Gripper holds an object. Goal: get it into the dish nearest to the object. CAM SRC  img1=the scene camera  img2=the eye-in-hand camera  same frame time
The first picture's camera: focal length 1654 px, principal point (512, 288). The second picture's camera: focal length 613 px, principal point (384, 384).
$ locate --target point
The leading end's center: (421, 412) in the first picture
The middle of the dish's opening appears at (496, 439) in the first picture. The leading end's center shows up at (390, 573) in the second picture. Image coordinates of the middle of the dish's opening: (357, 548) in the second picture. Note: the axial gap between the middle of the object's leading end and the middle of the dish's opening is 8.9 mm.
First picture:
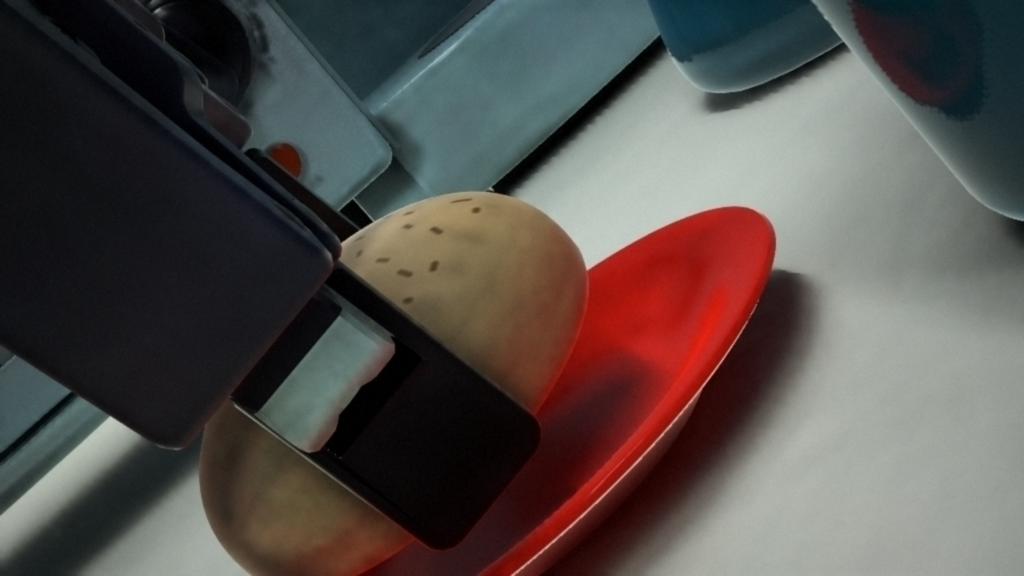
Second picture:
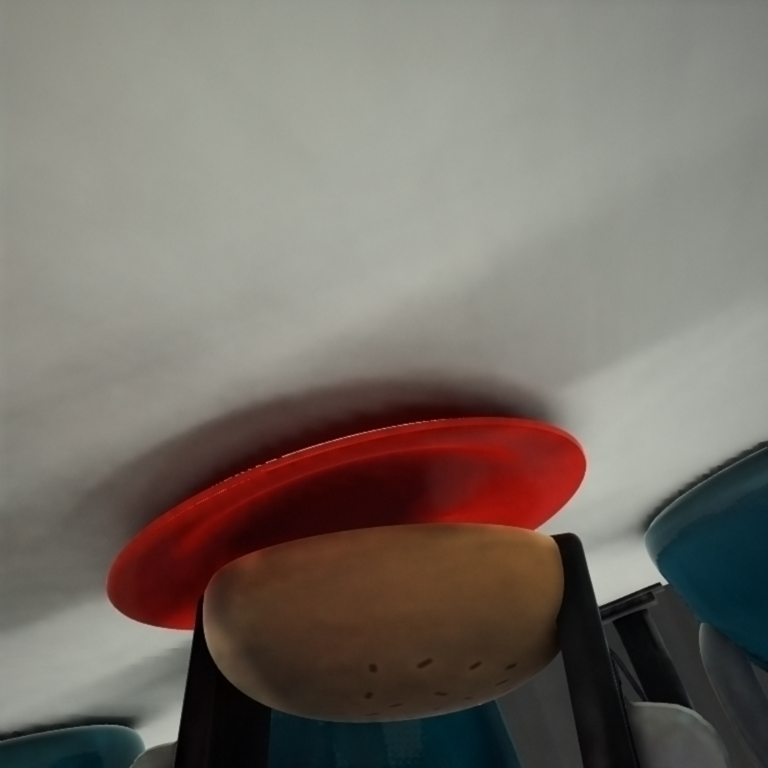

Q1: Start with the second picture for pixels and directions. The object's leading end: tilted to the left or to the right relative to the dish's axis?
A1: right

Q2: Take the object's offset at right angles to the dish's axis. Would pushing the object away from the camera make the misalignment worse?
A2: No

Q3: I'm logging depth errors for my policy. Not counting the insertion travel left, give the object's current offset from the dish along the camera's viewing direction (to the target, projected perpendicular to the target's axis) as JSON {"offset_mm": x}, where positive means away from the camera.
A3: {"offset_mm": -7.6}

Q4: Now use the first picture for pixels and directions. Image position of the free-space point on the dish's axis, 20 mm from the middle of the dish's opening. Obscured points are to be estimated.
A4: (406, 338)

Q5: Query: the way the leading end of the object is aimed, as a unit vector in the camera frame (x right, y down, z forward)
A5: [0.65, 0.66, 0.38]

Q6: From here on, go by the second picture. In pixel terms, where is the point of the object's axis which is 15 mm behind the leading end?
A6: (397, 656)

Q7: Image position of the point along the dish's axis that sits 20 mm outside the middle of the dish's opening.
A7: (383, 646)

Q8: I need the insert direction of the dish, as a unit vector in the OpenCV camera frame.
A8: [-0.28, -0.81, 0.51]

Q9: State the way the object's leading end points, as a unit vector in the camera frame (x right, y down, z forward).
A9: [-0.08, -0.85, 0.52]

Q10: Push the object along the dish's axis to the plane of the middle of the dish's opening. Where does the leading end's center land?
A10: (377, 530)

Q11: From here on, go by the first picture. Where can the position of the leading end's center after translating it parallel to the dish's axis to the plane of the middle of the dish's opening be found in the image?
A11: (460, 455)
